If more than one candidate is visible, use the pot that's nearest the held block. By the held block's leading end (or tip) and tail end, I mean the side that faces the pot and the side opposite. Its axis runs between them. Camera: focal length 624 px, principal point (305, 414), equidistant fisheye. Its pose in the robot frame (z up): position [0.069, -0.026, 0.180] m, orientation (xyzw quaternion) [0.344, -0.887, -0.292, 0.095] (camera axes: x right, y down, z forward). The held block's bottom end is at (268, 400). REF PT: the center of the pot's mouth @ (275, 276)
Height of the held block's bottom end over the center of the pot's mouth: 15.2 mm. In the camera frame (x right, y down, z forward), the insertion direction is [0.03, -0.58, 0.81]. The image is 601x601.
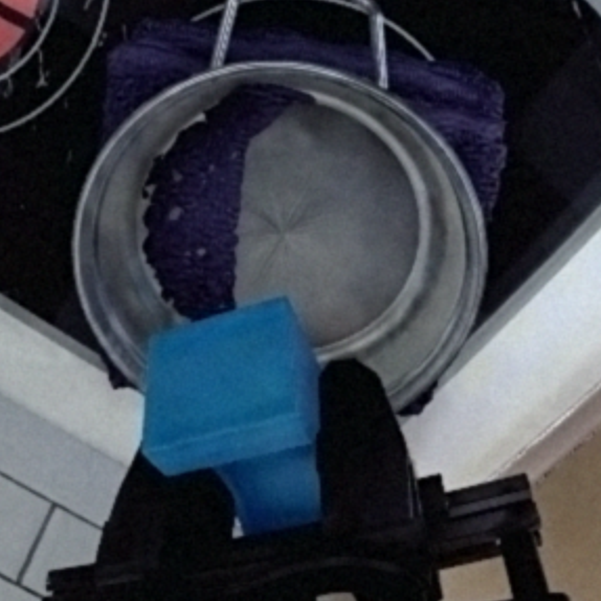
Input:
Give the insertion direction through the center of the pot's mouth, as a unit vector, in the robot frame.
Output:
[0.00, 0.00, -1.00]

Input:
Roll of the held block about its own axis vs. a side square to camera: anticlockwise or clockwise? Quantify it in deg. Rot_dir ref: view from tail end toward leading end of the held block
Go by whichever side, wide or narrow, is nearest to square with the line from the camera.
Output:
Anticlockwise, 17°

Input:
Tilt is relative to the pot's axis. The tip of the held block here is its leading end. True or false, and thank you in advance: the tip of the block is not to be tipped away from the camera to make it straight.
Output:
False

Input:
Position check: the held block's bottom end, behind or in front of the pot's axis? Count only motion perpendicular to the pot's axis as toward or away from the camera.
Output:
Behind

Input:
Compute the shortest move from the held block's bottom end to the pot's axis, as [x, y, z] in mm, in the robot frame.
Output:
[15.5, -18.6, 0.0]

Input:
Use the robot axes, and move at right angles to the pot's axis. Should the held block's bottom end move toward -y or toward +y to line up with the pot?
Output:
-y

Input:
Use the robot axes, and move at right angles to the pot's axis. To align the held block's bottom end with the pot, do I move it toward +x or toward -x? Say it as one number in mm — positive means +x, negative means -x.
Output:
15
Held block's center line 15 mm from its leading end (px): (272, 456)
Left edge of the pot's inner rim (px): (78, 249)
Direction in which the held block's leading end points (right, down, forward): [-0.09, -0.82, 0.56]
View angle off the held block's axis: 54°
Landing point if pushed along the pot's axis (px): (273, 365)
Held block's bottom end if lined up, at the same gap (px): (269, 304)
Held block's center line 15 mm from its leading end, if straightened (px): (263, 440)
